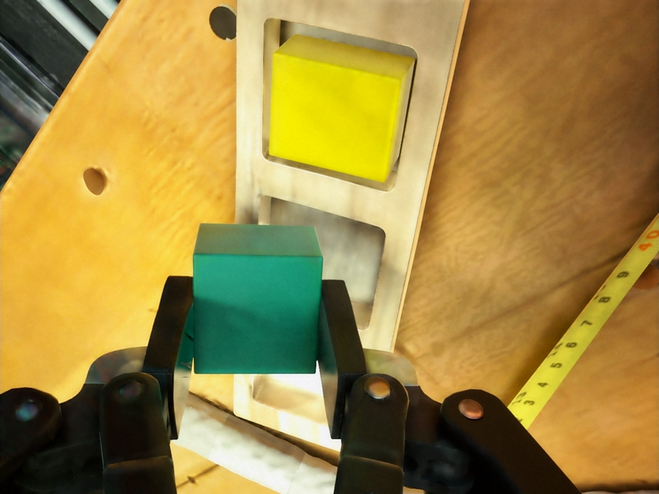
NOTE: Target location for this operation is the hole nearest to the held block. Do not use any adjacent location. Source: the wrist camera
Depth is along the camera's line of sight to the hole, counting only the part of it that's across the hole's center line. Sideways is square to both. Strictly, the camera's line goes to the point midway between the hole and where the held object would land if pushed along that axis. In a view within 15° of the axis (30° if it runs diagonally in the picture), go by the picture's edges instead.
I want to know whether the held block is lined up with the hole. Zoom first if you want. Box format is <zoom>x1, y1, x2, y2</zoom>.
<zoom>150, 120, 470, 440</zoom>
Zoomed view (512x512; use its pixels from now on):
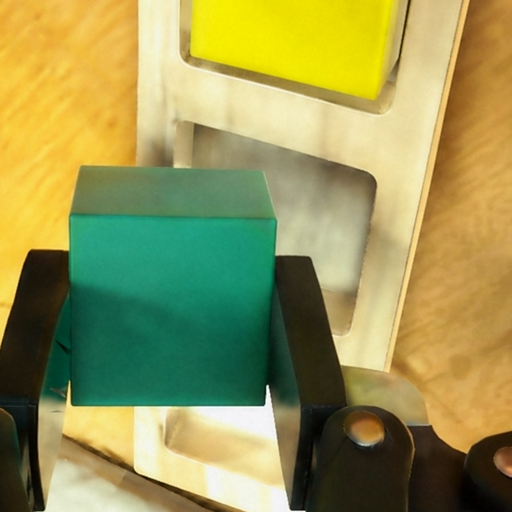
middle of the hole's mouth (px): (266, 232)
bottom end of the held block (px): (170, 255)
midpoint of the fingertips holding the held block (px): (171, 287)
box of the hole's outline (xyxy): [168, 116, 380, 339]
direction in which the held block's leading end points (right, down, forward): [-0.11, -0.36, 0.93]
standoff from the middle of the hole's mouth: 13 mm
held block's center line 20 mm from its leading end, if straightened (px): (120, 326)
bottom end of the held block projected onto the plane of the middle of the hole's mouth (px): (199, 214)
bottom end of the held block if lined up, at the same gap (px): (240, 275)

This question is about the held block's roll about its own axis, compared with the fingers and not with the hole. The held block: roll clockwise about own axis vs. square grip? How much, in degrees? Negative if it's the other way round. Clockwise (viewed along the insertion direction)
0

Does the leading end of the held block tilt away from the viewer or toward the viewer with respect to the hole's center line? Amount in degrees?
away, 25°

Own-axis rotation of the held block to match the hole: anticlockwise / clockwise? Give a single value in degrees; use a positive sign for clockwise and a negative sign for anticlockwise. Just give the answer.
4

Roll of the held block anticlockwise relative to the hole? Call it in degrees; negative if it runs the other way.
4

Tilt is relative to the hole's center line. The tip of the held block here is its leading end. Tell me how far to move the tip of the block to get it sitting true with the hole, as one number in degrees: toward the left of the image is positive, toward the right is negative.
-15°

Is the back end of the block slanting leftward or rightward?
It slants rightward.
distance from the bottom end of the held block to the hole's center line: 13 mm
